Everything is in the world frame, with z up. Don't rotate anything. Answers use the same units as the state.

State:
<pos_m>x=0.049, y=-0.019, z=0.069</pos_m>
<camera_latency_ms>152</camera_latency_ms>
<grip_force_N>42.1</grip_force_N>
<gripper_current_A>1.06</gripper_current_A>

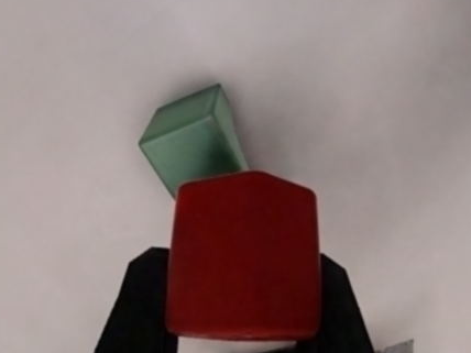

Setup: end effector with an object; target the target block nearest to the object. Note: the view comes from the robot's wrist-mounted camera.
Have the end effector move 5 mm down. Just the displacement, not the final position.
x=0.000, y=0.000, z=-0.005
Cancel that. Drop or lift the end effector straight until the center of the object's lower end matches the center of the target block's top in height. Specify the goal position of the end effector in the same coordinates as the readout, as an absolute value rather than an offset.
x=0.049, y=-0.019, z=0.048
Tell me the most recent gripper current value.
1.06 A
